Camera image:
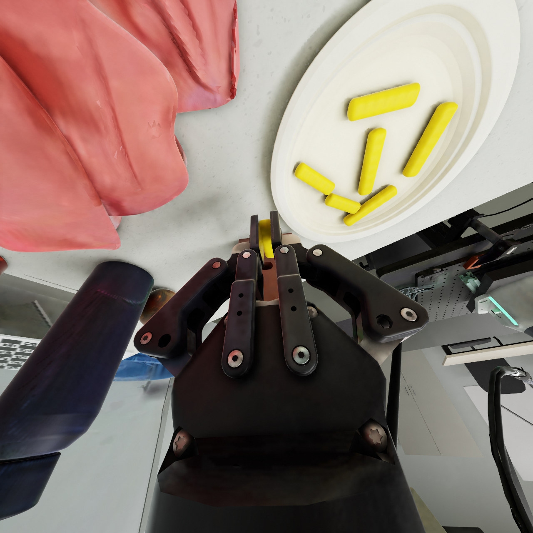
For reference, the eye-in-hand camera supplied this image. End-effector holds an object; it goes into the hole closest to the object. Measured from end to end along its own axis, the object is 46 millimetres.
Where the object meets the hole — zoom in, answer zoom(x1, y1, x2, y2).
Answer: zoom(230, 210, 330, 310)
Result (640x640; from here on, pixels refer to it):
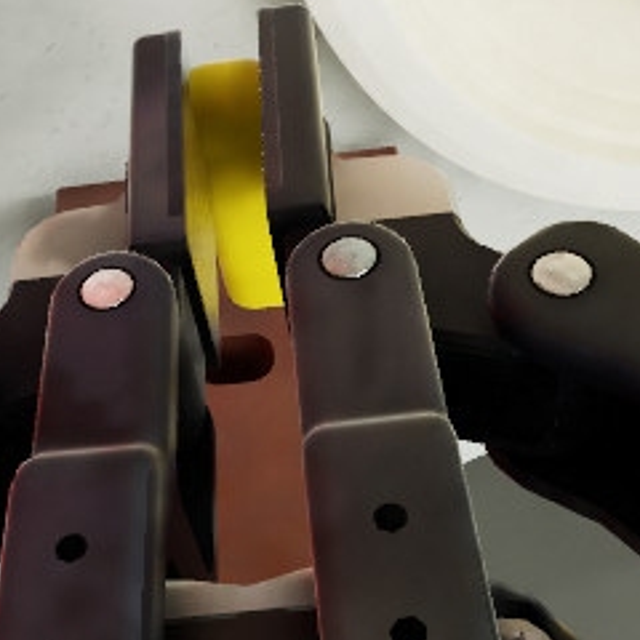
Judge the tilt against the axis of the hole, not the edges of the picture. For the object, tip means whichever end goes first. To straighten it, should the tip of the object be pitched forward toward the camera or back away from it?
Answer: The tip should be pitched forward toward the camera.
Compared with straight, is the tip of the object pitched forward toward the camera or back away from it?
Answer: The tip is pitched back away from the camera.
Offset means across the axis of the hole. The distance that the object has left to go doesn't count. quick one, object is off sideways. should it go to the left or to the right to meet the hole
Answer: to the left
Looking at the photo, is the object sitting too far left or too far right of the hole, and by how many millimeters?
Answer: Too far right, 7.6 mm
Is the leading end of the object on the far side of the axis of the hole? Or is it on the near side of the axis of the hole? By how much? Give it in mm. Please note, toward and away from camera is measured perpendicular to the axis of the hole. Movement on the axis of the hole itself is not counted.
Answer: Near side, 2.1 mm
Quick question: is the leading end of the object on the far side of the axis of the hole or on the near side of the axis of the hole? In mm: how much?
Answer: Near side, 2.1 mm
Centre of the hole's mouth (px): (234, 359)
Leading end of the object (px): (268, 289)
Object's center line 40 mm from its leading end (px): (230, 111)
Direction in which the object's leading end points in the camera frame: [0.14, 0.50, 0.86]
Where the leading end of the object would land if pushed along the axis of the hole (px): (281, 359)
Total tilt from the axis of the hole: 9°
